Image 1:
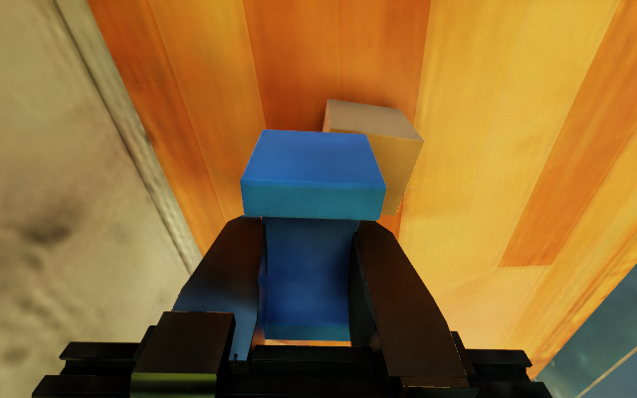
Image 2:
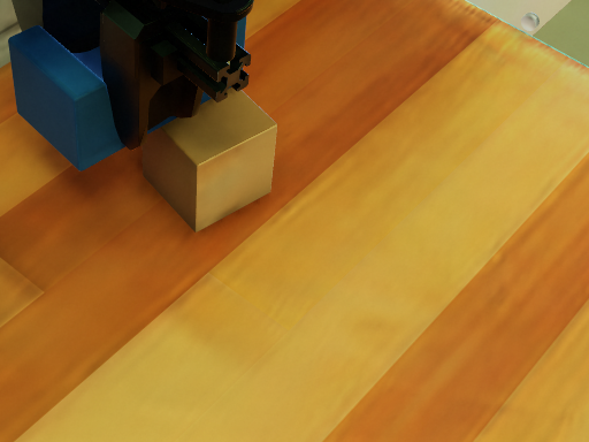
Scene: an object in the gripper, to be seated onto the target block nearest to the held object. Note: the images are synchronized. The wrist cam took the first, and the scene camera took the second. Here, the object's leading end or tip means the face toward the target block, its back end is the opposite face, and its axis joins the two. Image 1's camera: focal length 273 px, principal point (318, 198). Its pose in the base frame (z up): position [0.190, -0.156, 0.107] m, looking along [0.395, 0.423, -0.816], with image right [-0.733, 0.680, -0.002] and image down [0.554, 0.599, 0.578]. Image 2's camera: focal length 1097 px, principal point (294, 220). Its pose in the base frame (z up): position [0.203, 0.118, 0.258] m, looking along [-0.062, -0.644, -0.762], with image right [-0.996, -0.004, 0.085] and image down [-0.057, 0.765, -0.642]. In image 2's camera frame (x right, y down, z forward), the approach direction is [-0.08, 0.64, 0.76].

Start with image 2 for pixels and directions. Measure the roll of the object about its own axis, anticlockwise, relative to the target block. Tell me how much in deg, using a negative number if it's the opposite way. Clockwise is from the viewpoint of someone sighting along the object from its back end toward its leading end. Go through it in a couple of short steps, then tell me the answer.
Across its leading end, its midline runs from (47, 143) to (210, 55)
Matched to the target block, that would run from (42, 137) to (215, 60)
So it's rolled about 5° anticlockwise
Final answer: 5

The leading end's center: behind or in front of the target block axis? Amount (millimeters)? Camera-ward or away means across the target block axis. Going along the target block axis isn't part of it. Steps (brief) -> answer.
Image 2: leading end at (132, 97), target block at (208, 115)
Image 1: leading end at (310, 214), target block at (366, 177)
Let g be the gap along the axis, d the offset away from image 2's camera, and s the offset to the right in image 2
s ≈ -22.1 mm
In image 2 it looks 4.2 mm out along the axis: 0.71 g + 0.7 d + 0.03 s = 4.2
In image 1 it looks 7.3 mm out along the axis: 0.53 g - 0.74 d - 0.41 s = 7.3
Solving: g = 2.6 mm, d = 4.3 mm
Final answer: 4.3 mm behind

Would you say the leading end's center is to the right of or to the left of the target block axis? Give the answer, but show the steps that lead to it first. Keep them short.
Leading end at (132, 97), target block at (208, 115)
Gap along the axis ≈ 2.8 mm
Pushed straight on, it lands at (133, 104)
Its miss has a component of 75.8 px to the left
Scale that way ≈ 3.43 px/mm
Offset = 75.8 / 3.43 = 22.1 mm
Final answer: left

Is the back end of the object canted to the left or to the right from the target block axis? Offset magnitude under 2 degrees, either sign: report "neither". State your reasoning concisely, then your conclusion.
Leading end at (132, 97)
10 mm back along its center line: (132, 71)
If it were straight, that would be at (131, 71)
The difference has a component of 0.6 px to the right
At about 3.55 px/mm, that's 0.6 / 3.55 = 0.2 mm
Its back end leans asin(0.2 / 10) = 1° that way, so its leading end points to the left
Final answer: neither

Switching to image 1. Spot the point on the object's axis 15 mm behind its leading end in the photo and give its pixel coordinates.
(310, 245)

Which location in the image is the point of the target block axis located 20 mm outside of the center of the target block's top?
(377, 215)

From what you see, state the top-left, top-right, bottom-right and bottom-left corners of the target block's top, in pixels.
(329, 126), (426, 140), (396, 217), (315, 208)

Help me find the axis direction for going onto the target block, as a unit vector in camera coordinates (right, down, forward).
[0.00, -0.58, 0.82]

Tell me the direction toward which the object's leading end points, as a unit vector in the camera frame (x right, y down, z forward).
[-0.01, -0.57, 0.83]

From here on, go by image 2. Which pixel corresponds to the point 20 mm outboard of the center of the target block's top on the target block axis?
(210, 63)

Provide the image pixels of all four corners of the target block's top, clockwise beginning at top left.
(138, 105), (220, 67), (279, 124), (196, 166)

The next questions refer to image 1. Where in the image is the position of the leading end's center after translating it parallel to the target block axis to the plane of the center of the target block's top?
(311, 209)
